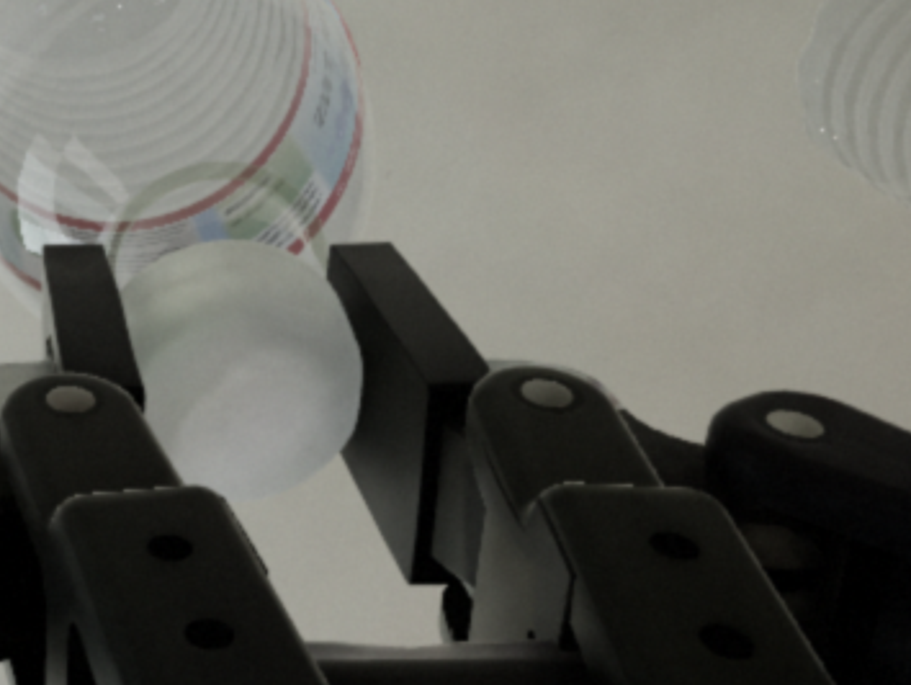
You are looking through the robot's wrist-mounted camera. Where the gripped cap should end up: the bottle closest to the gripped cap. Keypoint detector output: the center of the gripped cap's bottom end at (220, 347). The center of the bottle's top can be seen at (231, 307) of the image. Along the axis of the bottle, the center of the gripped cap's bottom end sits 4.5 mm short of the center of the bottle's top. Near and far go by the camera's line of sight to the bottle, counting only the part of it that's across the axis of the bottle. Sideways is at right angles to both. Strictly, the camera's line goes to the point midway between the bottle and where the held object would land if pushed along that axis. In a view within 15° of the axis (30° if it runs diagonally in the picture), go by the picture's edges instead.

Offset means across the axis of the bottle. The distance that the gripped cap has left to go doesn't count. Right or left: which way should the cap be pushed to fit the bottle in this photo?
It should be pushed to the right.
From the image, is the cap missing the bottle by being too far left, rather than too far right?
Yes
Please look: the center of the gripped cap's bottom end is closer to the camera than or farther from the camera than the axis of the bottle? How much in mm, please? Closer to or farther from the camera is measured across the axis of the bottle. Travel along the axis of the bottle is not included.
farther, 2 mm
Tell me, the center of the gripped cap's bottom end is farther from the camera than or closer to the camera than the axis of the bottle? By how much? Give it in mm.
farther, 2 mm
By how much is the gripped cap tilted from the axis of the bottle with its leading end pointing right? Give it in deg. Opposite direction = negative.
3
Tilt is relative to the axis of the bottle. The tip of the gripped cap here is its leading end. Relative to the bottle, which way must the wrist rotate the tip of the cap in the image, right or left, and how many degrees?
Left, 3 degrees
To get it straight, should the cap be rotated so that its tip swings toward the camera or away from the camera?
Away from the camera
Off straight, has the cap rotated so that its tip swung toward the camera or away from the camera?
Toward the camera
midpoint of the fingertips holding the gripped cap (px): (210, 316)
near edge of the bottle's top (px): (196, 226)
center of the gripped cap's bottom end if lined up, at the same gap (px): (239, 325)
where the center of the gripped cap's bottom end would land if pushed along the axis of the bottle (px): (212, 329)
